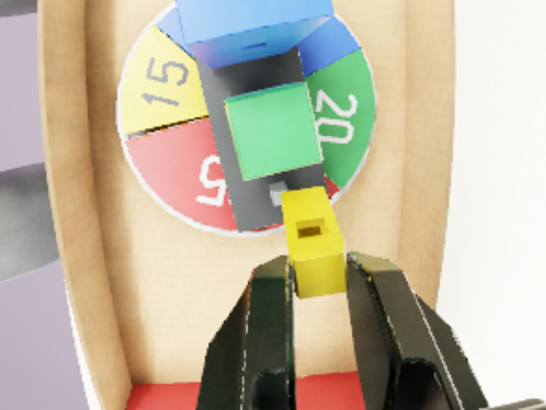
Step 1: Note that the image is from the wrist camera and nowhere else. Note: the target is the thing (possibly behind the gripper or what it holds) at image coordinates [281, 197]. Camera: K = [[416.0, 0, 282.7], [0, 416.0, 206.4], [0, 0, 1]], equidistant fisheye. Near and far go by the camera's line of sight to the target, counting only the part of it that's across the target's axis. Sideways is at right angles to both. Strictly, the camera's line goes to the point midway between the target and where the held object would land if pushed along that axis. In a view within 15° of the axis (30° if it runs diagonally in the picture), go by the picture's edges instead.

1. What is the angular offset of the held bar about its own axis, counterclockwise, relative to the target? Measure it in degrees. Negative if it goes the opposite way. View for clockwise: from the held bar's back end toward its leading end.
-3

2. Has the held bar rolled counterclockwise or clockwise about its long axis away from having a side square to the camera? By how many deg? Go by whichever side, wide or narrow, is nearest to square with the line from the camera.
5° clockwise

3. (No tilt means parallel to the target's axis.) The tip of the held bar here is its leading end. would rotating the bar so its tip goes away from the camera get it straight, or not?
yes

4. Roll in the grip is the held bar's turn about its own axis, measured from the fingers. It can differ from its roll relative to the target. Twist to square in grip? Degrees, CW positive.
+6°

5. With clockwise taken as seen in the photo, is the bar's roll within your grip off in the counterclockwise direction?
Yes

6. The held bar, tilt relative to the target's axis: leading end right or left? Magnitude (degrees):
7° right

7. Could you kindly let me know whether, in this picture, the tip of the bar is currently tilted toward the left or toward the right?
The tip is tilted toward the right.
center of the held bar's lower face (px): (304, 208)
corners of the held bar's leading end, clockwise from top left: (280, 192), (323, 185), (328, 223), (286, 230)
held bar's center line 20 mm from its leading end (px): (312, 239)
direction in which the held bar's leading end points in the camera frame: [-0.06, -0.43, 0.90]
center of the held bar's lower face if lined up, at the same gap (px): (288, 215)
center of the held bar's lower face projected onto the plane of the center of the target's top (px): (295, 192)
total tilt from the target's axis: 10°
